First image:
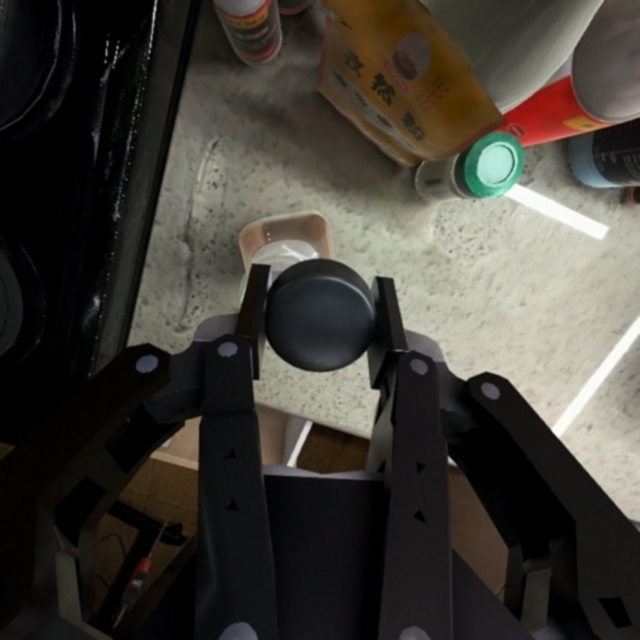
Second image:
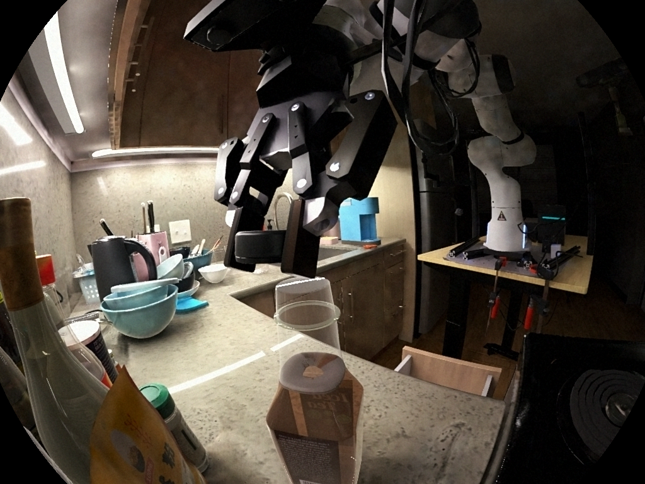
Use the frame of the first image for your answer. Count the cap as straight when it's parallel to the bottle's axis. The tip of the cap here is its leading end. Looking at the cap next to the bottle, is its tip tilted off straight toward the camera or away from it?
Its tip is tilted off toward the camera.
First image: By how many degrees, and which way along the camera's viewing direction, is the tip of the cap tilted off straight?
6° toward the camera
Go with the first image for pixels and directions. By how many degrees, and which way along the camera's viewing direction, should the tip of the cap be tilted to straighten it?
6° away from the camera
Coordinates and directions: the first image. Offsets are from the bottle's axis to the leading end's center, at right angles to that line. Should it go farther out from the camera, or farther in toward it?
Farther out from the camera, 6.1 mm.
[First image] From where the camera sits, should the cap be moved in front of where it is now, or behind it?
behind
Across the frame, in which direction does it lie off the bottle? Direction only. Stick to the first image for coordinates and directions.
right
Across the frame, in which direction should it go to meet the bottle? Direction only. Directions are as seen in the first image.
left
